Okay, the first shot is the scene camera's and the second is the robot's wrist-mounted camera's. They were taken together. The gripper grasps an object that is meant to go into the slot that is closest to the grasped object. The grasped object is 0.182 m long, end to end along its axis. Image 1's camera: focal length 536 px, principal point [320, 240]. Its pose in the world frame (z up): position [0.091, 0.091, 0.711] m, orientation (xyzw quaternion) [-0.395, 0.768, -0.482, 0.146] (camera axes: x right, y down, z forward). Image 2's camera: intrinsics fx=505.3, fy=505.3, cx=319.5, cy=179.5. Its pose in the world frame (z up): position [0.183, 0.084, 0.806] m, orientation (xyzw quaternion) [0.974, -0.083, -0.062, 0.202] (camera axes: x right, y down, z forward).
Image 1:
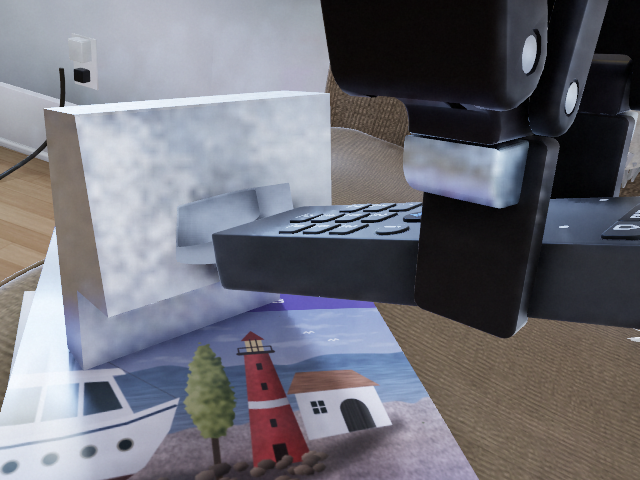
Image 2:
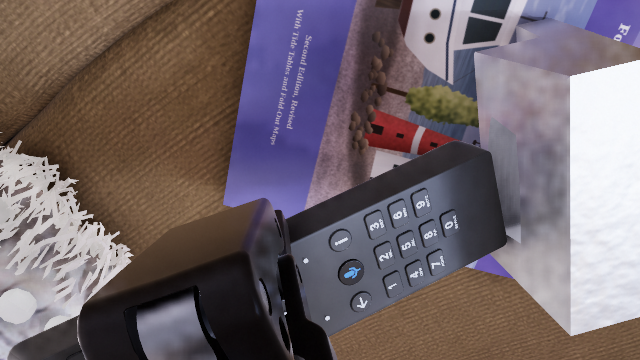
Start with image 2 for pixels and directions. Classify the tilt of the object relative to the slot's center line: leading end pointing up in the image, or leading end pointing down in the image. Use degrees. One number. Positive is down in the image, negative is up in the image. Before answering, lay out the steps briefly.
Leading end at [484, 189]
50 mm back along its center line: [378, 241]
If it were straight, that would be at [366, 219]
The difference has a component of 24.3 px down in the image
At about 2.56 px/mm, that's 24.3 / 2.56 = 9.5 mm
Its tail end leans asin(9.5 / 50) = 11° that way, so its leading end points up in the image
Answer: -11

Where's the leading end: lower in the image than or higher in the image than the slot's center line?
lower

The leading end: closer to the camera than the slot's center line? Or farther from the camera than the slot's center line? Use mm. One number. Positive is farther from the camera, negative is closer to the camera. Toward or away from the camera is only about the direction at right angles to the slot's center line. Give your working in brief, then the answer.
Image 2: leading end at [484, 189], slot at [503, 181]
Image 1: leading end at [263, 249], slot at [239, 225]
Let g be the gap along the axis, d the offset away from image 2's camera, and s the offset downward in image 2
s ≈ 1.4 mm
In image 2 it looks 8.0 mm out along the axis: 0.91 g + 0.41 d = 8.0
In image 1 it looks 5.0 mm across the axis (down is positive): 0.54 d - 0.84 s = 5.0
Solving: g = 3.6 mm, d = 11.4 mm
Answer: 11.4

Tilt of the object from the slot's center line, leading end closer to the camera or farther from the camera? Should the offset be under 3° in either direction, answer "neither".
farther
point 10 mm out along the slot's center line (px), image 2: [479, 187]
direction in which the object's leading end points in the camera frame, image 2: [0.89, -0.40, 0.22]
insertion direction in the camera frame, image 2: [0.97, -0.23, 0.08]
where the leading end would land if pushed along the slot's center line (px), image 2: [492, 187]
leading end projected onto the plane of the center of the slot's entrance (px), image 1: [257, 246]

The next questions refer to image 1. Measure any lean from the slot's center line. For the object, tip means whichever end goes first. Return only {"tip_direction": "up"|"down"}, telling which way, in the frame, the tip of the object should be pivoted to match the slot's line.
{"tip_direction": "up"}

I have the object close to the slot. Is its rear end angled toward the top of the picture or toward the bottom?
Top

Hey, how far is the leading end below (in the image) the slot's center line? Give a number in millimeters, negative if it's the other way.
4.8
